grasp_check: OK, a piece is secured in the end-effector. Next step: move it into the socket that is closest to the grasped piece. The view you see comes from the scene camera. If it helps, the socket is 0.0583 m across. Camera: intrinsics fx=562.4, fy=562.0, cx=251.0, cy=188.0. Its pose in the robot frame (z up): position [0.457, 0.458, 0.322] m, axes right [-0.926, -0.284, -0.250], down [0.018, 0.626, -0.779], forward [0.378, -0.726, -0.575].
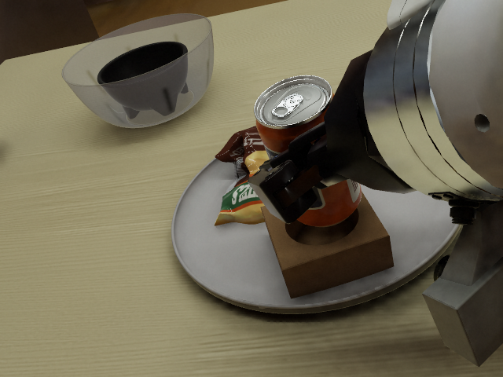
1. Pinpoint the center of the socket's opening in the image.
x=321, y=219
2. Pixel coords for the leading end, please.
x=327, y=205
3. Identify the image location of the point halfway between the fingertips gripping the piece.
x=300, y=150
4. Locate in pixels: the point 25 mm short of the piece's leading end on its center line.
x=319, y=183
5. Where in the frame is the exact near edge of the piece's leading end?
x=332, y=226
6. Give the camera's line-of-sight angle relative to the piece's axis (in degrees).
44
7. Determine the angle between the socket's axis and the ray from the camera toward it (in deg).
50
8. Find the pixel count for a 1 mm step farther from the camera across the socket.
0.8
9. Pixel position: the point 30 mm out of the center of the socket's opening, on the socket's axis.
x=314, y=189
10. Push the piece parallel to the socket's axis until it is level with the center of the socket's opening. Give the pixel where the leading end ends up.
x=328, y=210
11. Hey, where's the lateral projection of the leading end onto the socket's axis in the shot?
x=319, y=213
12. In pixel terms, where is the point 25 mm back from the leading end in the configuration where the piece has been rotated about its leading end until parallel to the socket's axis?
x=321, y=180
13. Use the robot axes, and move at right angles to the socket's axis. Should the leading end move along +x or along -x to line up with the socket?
+x
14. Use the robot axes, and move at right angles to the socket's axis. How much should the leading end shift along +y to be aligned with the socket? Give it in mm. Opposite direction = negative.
+10.0
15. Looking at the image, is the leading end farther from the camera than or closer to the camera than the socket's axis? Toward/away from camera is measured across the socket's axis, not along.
farther
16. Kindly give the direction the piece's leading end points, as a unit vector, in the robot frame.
[-0.02, -0.14, -0.99]
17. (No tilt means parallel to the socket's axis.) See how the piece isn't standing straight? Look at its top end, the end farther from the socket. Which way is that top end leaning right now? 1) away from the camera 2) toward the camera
2
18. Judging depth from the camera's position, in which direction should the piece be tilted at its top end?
Away from the camera's position
